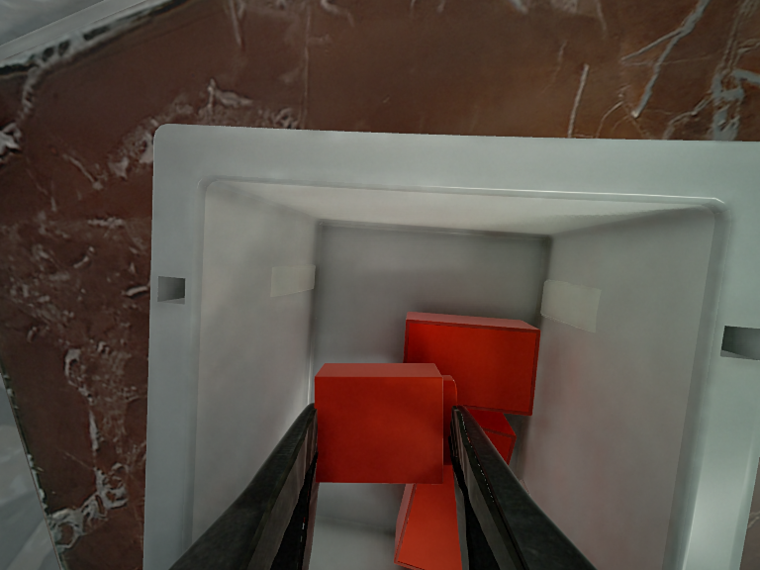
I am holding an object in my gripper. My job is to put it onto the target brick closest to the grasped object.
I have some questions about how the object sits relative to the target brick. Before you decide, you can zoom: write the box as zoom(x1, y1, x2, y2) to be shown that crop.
zoom(190, 120, 620, 550)
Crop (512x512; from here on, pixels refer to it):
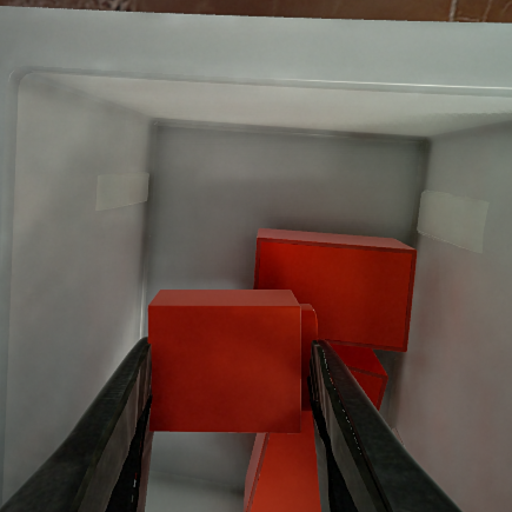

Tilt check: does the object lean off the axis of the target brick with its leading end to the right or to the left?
Left

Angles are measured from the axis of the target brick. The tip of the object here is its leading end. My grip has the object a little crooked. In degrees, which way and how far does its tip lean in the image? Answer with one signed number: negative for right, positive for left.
5°

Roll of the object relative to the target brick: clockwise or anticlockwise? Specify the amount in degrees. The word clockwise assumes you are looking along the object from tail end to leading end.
4° anticlockwise

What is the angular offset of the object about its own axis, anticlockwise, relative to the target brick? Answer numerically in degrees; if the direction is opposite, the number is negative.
4

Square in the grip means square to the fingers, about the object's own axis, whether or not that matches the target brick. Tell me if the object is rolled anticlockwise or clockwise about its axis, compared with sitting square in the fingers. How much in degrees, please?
1° clockwise

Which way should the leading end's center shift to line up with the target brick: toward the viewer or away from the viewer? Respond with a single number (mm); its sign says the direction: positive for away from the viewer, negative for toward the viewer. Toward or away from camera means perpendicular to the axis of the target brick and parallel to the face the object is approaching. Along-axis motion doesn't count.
-9

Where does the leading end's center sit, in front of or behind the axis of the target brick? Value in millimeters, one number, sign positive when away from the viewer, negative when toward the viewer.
9

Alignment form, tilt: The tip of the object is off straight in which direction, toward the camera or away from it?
The tip is off straight by 3° away from the camera.

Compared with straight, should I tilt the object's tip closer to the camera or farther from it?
Closer to the camera.

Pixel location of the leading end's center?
x=225, y=343

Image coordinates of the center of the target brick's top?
x=331, y=294

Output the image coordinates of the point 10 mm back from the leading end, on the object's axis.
x=224, y=359

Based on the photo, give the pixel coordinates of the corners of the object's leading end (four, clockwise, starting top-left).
x=160, y=288, x=291, y=289, x=291, y=397, x=161, y=396

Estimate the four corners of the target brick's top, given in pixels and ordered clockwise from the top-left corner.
x=256, y=236, x=418, y=249, x=408, y=353, x=249, y=336

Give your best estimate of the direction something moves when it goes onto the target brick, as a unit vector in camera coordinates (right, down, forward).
[0.11, -0.07, 0.99]

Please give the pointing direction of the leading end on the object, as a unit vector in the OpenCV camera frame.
[0.03, -0.01, 1.00]

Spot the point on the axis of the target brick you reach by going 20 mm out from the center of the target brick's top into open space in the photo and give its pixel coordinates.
x=345, y=320

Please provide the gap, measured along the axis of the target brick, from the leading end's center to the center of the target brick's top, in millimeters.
10

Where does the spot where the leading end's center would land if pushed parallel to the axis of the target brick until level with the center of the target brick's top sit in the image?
x=229, y=328
